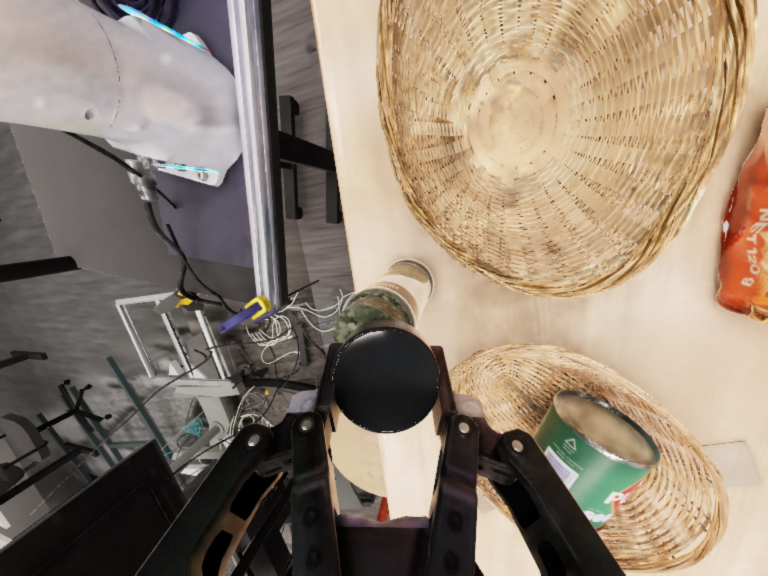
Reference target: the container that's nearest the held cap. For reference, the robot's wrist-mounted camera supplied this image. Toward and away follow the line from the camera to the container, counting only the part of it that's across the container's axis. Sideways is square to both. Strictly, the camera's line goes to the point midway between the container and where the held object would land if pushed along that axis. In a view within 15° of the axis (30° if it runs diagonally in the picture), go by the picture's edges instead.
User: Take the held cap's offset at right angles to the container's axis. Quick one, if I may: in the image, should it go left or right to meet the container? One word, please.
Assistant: left

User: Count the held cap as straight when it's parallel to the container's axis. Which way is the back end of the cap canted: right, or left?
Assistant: It's canted right.

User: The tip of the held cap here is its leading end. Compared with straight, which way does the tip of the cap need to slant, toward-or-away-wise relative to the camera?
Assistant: Toward the camera

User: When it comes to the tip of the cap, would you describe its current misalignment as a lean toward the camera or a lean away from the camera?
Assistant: Away

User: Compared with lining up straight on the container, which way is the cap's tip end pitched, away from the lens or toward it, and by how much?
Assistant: Away from the lens, 19°
